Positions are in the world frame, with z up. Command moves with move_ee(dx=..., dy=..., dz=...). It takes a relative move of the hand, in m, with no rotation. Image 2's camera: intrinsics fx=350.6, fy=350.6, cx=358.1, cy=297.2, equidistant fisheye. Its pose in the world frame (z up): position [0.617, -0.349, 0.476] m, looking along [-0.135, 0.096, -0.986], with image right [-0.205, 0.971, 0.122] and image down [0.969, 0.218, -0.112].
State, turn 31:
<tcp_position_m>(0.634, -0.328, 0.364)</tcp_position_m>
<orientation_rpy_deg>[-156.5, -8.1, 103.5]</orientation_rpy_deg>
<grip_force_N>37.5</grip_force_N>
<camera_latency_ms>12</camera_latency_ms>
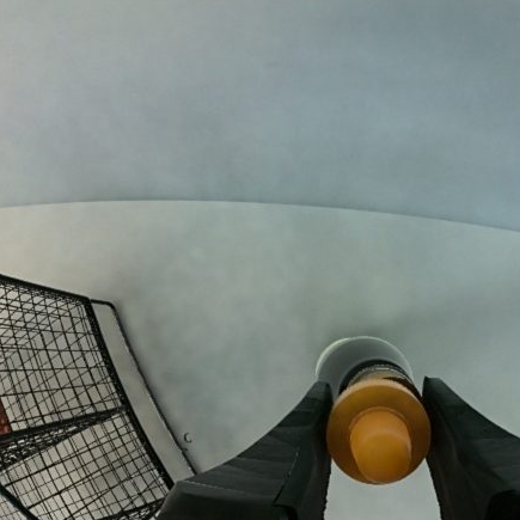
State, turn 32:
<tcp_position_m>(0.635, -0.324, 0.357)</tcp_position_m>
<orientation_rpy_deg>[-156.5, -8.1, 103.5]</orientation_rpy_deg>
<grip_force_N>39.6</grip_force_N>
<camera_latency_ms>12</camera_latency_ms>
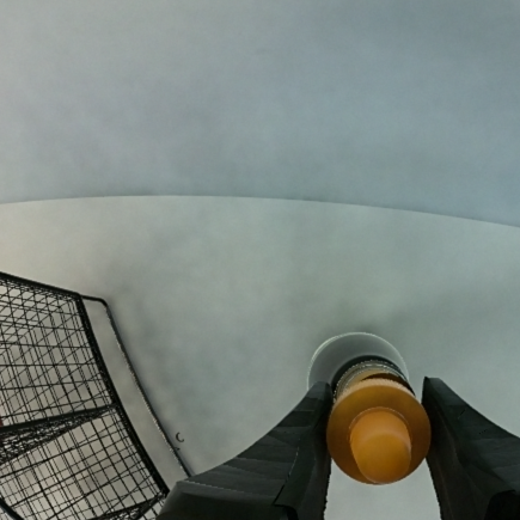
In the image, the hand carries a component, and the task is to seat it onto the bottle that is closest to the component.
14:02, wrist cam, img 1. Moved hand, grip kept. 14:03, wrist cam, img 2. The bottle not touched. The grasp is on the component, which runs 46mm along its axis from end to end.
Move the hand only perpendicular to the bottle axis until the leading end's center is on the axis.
move_ee(dx=-0.005, dy=0.002, dz=0.000)

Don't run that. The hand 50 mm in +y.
move_ee(dx=0.000, dy=0.050, dz=0.000)
